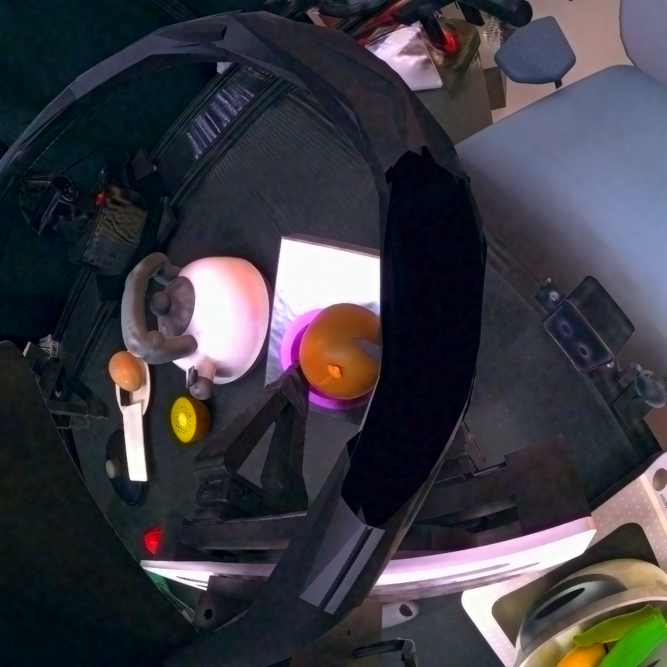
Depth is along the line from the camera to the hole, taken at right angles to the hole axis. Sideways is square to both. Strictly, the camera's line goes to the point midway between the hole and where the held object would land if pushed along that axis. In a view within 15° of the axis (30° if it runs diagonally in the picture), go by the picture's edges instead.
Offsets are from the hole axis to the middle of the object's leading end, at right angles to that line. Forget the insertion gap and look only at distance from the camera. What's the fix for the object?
Move it away from the camera.
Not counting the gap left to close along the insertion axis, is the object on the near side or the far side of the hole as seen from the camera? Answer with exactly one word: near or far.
near
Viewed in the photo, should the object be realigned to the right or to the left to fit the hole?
Left
